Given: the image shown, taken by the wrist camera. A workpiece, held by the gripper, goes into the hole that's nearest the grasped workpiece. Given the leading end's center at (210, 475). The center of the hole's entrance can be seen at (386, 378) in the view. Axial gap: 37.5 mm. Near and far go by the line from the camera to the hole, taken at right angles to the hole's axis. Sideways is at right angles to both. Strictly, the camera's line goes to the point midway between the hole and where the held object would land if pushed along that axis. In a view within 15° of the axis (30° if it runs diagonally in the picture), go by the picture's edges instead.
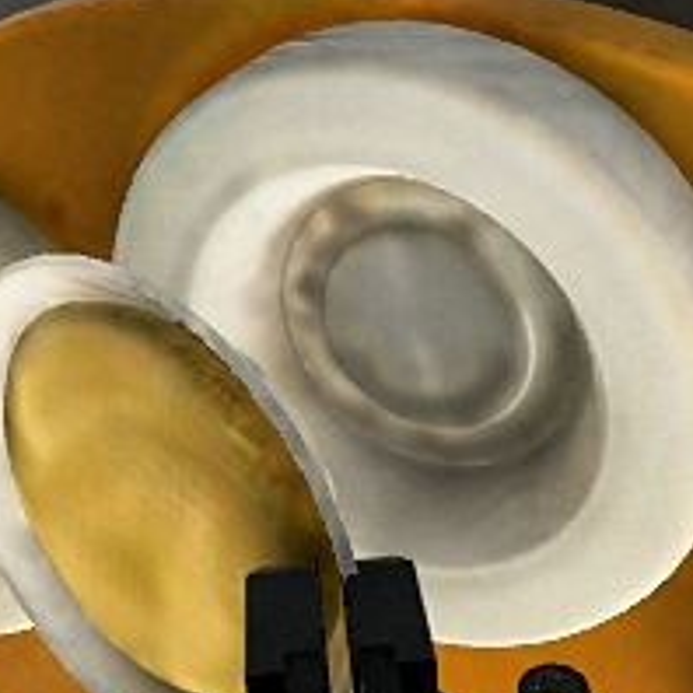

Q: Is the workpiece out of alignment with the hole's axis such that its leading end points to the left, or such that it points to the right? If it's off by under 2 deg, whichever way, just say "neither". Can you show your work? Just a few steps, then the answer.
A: Leading end at (210, 475)
10 mm back along its center line: (159, 510)
If it were straight, that would be at (170, 516)
The difference has a component of 12.8 px to the left
At about 7.57 px/mm, that's 12.8 / 7.57 = 1.7 mm
Its rear end leans asin(1.7 / 10) = 10° that way, so its leading end points to the right
=> right

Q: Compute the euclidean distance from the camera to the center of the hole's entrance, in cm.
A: 23.1 cm

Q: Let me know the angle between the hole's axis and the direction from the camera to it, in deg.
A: 40 deg

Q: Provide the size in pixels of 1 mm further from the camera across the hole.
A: 4.9

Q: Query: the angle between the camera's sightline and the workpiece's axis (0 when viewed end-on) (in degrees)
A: 54 deg

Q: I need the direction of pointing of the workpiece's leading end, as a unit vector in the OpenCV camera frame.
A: [0.64, -0.33, 0.70]

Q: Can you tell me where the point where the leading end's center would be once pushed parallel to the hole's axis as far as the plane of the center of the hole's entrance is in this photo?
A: (335, 349)

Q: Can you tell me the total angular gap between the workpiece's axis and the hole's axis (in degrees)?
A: 11 deg
